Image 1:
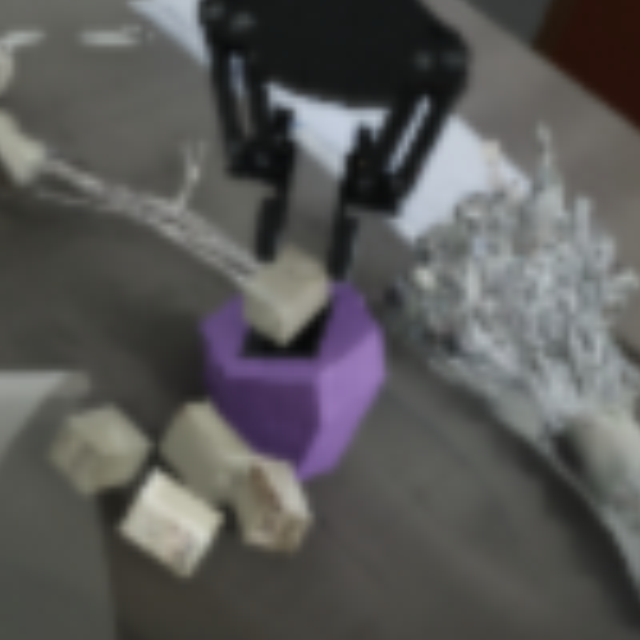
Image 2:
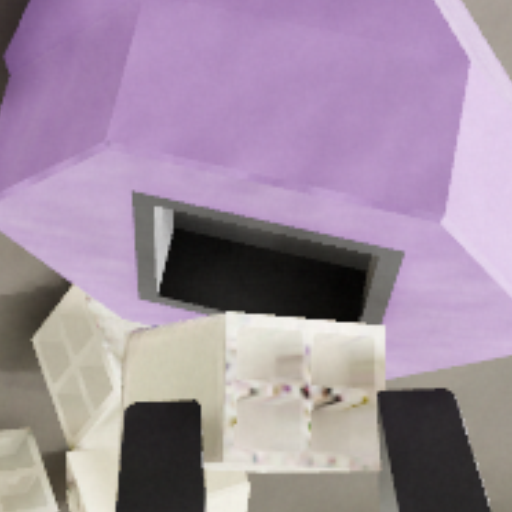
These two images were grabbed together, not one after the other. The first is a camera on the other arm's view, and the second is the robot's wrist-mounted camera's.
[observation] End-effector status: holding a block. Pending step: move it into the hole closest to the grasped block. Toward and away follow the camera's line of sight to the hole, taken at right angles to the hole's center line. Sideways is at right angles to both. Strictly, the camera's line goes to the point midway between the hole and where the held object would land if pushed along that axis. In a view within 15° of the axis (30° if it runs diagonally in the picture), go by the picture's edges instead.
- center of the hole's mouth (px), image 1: [288, 326]
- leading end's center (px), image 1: [286, 310]
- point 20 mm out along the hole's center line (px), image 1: [278, 270]
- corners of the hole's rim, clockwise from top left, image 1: [265, 299], [329, 300], [311, 355], [246, 353]
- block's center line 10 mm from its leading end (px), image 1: [285, 286]
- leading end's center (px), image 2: [249, 328]
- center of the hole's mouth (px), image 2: [260, 277]
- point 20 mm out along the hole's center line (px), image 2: [219, 469]
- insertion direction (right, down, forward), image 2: [0.24, -0.85, 0.48]
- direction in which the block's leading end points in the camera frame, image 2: [0.04, -0.95, 0.32]
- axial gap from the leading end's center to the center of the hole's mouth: 5.6 mm
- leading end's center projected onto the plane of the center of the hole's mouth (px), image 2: [260, 276]
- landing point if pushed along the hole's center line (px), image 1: [288, 325]
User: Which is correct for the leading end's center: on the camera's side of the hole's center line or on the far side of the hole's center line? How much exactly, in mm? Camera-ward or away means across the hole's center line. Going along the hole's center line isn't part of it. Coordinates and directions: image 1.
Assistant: far side, 0.5 mm
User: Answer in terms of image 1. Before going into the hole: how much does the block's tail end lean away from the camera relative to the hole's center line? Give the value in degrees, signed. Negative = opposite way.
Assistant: -14
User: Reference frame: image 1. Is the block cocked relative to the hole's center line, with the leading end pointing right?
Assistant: no
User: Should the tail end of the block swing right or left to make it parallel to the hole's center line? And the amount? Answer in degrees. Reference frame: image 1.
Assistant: left, 7 deg
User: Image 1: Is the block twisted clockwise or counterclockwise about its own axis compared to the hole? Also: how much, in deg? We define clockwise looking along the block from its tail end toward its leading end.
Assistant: clockwise, 27 deg
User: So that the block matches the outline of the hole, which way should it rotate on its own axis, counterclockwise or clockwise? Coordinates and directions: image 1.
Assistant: counterclockwise
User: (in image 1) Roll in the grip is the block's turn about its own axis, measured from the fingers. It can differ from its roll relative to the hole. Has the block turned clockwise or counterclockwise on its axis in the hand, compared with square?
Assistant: clockwise
